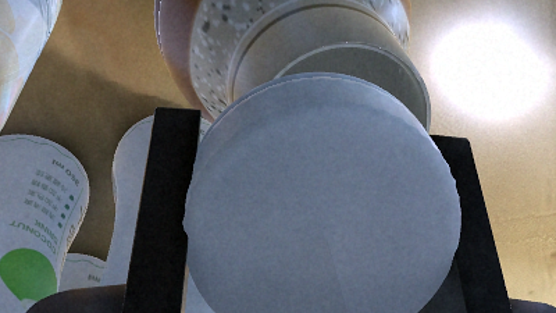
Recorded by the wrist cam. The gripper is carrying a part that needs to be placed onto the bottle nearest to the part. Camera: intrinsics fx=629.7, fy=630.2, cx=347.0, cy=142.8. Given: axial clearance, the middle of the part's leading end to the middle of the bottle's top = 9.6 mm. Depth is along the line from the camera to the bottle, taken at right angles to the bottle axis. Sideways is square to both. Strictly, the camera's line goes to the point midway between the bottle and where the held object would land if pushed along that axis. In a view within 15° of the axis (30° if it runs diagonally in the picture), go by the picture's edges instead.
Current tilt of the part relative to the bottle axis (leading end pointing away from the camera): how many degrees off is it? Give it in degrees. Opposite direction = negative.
9

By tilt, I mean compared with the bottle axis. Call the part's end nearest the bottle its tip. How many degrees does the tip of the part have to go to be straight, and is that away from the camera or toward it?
9°, toward the camera

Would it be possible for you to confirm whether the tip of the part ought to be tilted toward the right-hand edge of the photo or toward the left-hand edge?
It ought to be tilted toward the left-hand edge.

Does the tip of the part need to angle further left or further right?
Further left

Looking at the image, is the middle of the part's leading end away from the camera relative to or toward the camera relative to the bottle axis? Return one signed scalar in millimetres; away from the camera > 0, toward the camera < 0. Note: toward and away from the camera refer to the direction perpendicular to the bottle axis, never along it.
2.9

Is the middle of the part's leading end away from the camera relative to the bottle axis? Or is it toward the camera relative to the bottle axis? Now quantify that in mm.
Away, 2.9 mm

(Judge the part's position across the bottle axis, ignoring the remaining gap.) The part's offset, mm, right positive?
-8.1 mm

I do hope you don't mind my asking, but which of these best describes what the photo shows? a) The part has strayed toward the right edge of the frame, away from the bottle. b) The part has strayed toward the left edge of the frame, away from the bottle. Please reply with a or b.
b

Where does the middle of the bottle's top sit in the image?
(342, 128)

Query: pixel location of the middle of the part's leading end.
(315, 191)

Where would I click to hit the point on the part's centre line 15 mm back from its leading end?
(326, 237)

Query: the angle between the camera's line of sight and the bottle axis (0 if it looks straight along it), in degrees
30°

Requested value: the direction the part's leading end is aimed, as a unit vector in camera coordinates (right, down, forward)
[-0.15, -0.35, 0.93]

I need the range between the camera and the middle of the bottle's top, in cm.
10.7 cm

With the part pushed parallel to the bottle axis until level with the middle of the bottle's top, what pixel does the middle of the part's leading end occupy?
(304, 161)
